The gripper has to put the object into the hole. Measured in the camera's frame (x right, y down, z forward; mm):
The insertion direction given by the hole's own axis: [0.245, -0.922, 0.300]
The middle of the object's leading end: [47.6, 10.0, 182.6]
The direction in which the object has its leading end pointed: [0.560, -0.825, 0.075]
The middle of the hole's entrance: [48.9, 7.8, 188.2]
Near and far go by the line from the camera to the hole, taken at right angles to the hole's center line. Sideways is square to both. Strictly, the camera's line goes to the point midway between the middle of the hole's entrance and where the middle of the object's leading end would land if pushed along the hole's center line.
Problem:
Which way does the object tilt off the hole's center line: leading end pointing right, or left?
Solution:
Right

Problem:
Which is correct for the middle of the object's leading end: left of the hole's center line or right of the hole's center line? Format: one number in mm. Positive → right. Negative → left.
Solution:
0.6

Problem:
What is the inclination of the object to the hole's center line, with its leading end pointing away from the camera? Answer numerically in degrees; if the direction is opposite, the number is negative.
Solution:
-7

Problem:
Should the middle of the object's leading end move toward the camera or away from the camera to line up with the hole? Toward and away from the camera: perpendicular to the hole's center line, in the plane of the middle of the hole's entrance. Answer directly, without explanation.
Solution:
Away
